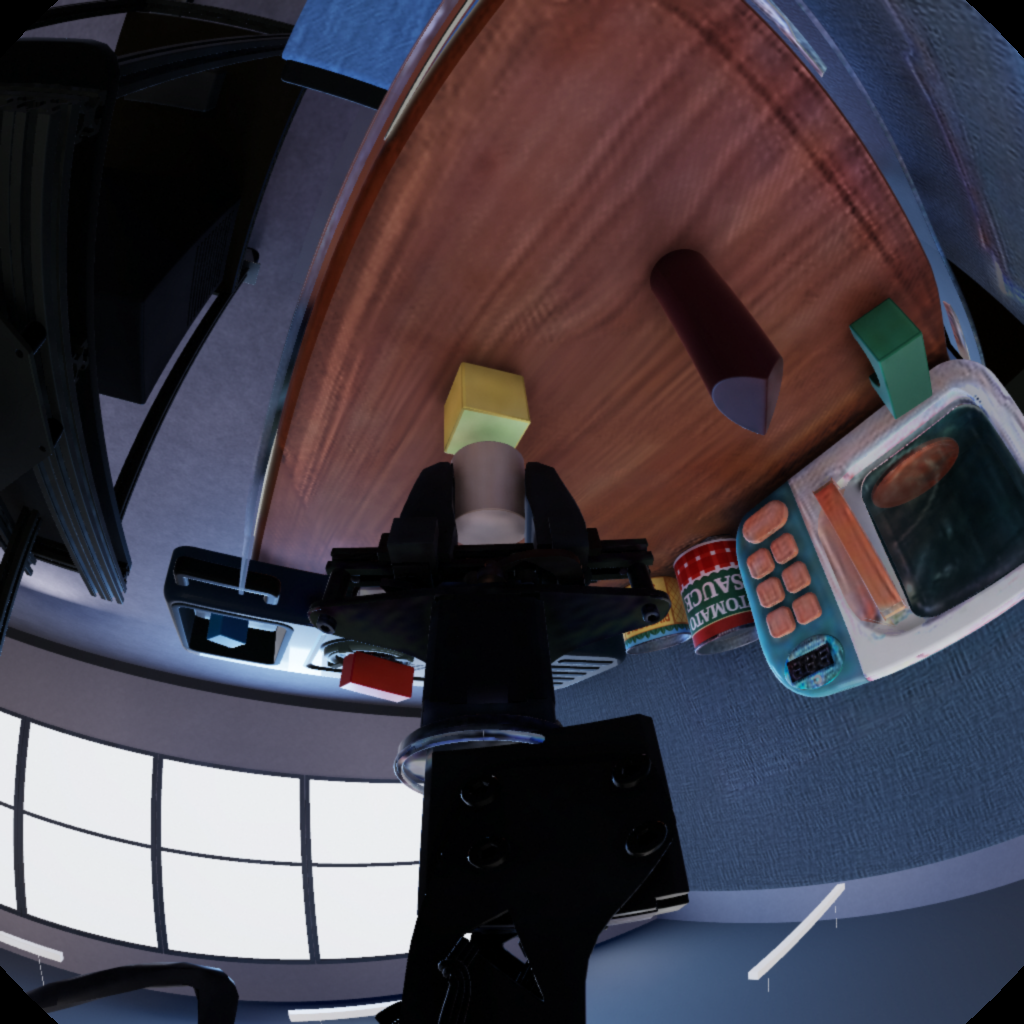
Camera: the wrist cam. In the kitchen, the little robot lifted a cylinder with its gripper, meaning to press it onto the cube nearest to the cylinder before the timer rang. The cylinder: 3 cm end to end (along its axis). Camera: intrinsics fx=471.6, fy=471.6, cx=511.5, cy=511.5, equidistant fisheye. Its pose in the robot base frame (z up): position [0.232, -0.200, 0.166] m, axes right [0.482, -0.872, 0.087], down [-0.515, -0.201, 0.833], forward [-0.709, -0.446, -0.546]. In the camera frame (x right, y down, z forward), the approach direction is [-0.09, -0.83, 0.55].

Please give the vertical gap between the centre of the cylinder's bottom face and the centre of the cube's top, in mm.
17
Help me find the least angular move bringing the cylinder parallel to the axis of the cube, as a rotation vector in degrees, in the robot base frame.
[1, 2, 0]
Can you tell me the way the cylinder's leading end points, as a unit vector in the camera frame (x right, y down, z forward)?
[-0.05, -0.85, 0.53]
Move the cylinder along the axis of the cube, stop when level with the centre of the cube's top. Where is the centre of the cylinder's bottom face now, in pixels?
x=485, y=432
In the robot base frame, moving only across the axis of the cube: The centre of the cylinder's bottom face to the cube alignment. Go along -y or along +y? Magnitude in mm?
2 mm -y
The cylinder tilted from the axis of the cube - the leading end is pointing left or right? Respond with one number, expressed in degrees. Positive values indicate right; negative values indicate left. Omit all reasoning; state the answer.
2
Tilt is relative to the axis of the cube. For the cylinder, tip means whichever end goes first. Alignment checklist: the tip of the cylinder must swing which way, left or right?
left
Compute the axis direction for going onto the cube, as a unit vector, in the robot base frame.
[0.00, 0.00, -1.00]
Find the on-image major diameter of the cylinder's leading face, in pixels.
73
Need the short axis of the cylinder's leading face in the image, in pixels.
45
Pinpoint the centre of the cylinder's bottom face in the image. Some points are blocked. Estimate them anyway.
x=487, y=464
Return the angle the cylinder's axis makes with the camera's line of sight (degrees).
52
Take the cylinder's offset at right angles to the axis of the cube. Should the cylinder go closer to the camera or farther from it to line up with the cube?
Farther
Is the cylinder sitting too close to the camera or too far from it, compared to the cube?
Too close
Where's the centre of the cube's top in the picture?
x=486, y=438
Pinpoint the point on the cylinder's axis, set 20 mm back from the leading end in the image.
x=488, y=507
